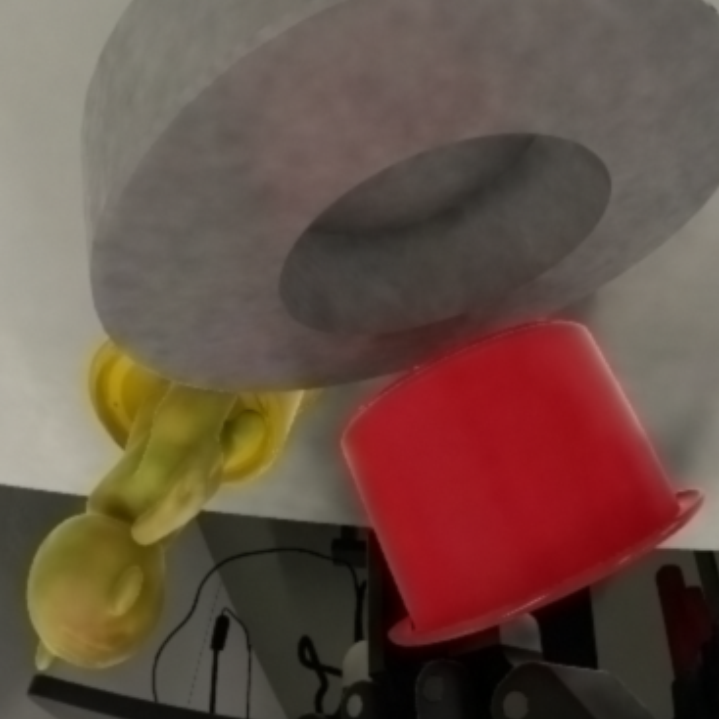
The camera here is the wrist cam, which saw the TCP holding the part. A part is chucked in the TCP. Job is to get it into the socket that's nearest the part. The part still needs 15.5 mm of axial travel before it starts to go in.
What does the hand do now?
Swing the part's tail end 4° left, pivoting on its leading end. Move the part 7 mm right and 27 mm closer to the camera. Then guide it straight in.
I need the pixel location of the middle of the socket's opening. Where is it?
x=451, y=252
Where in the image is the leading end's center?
x=462, y=382
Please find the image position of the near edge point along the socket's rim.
x=418, y=153
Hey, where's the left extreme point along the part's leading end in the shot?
x=348, y=437
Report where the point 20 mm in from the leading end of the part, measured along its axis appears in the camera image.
x=502, y=468
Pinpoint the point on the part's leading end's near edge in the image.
x=444, y=349
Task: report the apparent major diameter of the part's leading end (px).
260
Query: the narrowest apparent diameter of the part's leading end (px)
61
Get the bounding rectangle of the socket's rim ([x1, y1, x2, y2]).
[278, 133, 611, 335]
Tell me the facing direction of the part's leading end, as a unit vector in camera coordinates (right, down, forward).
[-0.41, -0.90, 0.11]
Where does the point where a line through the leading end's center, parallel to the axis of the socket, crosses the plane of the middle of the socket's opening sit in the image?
x=437, y=318
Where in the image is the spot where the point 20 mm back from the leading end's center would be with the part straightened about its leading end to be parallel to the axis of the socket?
x=495, y=470
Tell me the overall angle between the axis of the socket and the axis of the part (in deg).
5
